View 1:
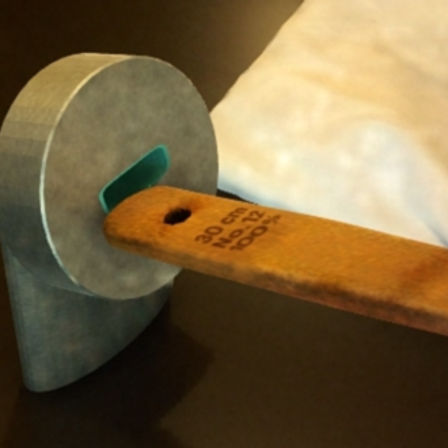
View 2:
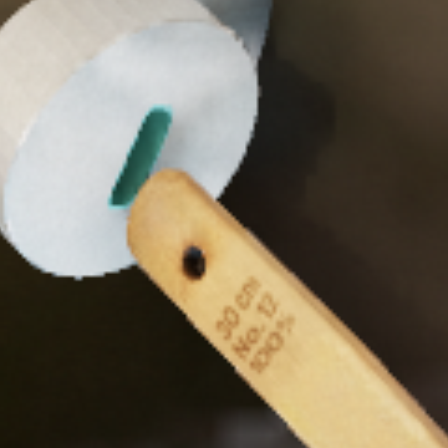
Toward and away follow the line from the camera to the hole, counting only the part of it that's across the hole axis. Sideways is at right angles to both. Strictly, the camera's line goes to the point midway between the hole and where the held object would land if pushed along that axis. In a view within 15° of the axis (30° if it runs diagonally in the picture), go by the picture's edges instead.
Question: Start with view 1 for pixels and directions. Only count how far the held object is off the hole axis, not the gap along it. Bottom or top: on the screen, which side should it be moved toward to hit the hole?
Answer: top

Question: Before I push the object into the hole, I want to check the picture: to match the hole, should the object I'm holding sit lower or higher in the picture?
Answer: higher

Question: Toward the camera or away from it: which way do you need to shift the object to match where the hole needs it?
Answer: Away

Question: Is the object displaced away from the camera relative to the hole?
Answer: No

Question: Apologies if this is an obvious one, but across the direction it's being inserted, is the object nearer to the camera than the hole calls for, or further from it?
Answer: nearer

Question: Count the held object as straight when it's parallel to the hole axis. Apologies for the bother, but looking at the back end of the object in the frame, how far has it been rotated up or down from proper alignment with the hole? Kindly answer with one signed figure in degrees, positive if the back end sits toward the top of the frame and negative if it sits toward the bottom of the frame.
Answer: -2°

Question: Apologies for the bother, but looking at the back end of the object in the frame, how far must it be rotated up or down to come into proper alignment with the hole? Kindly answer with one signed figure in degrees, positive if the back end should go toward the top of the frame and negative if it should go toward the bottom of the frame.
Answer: +2°
